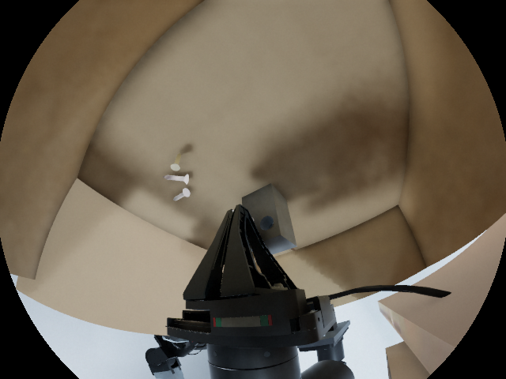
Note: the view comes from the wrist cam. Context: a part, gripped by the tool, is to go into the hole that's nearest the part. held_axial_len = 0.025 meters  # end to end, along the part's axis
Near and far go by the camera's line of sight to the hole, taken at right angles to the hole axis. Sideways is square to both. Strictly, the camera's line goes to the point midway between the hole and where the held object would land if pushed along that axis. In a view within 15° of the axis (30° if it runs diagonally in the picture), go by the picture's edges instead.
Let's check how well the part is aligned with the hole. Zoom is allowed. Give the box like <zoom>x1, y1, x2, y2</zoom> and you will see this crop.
<zoom>200, 170, 300, 270</zoom>
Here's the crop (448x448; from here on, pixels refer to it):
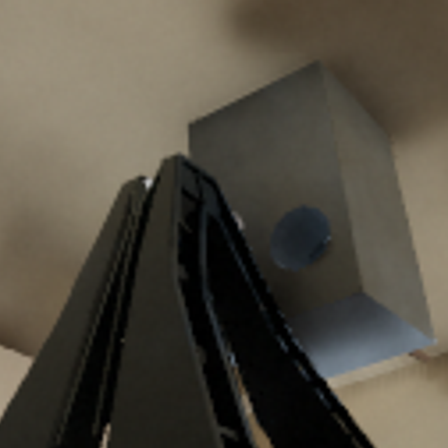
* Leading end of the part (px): (223, 232)
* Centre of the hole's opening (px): (299, 237)
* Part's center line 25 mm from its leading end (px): (147, 181)
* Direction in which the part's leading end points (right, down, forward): [0.53, 0.50, 0.69]
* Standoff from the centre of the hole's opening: 5.4 mm

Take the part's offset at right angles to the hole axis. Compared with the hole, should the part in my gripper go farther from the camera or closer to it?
It should go closer to the camera.

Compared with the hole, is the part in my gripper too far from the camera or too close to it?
It's too far from the camera.
